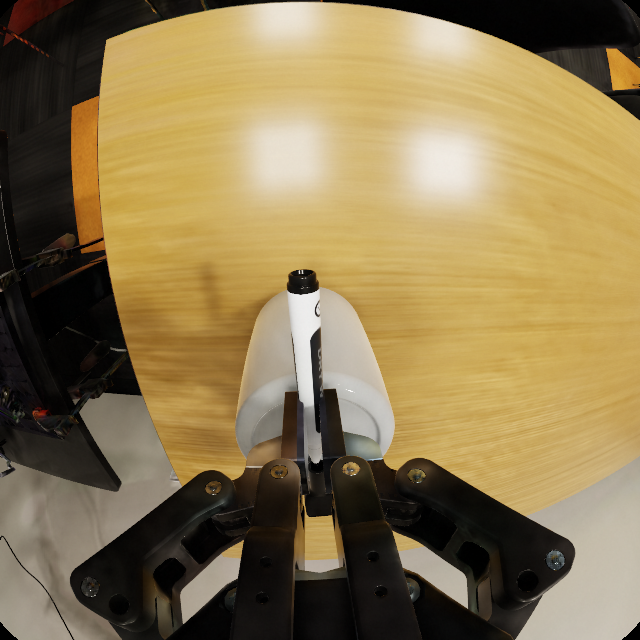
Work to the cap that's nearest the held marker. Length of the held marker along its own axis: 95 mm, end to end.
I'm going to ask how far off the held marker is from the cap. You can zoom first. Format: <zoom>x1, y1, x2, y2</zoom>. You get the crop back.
<zoom>250, 420, 350, 520</zoom>
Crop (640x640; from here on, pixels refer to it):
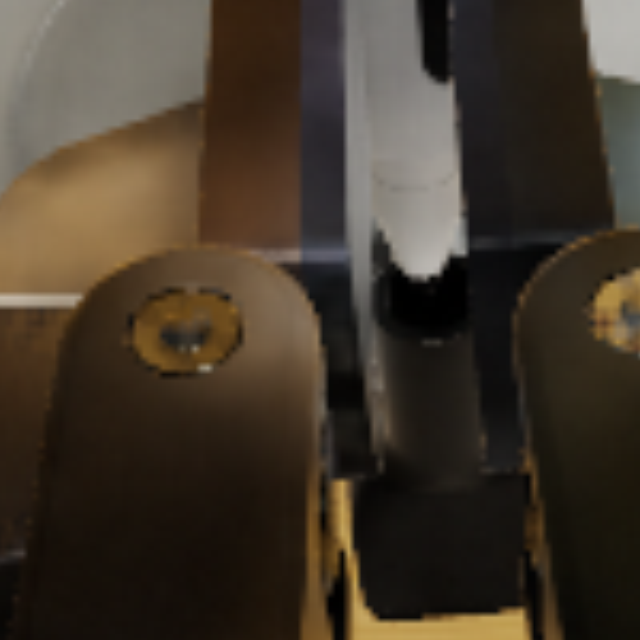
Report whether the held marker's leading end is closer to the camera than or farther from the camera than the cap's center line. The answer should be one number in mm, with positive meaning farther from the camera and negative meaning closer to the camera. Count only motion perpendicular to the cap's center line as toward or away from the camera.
-1.9
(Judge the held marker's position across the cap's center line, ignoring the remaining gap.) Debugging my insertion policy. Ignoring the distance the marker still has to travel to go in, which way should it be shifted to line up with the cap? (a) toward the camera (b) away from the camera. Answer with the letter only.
b
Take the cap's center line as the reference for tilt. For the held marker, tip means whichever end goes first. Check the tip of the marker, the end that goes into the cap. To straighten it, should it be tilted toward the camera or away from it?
Toward the camera
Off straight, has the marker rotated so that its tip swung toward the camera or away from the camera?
Away from the camera
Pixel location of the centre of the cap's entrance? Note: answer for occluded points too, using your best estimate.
x=430, y=294
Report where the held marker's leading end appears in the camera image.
x=424, y=290
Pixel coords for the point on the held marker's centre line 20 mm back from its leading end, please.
x=410, y=123
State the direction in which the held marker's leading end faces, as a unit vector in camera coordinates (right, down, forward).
[0.04, 0.90, 0.44]
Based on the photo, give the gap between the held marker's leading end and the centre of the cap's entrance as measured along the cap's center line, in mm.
2.8
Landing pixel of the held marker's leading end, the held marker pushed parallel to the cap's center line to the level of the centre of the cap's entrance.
x=426, y=313
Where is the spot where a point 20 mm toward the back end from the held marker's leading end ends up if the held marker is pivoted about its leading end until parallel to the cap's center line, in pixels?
x=407, y=114
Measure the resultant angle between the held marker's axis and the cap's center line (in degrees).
2.6
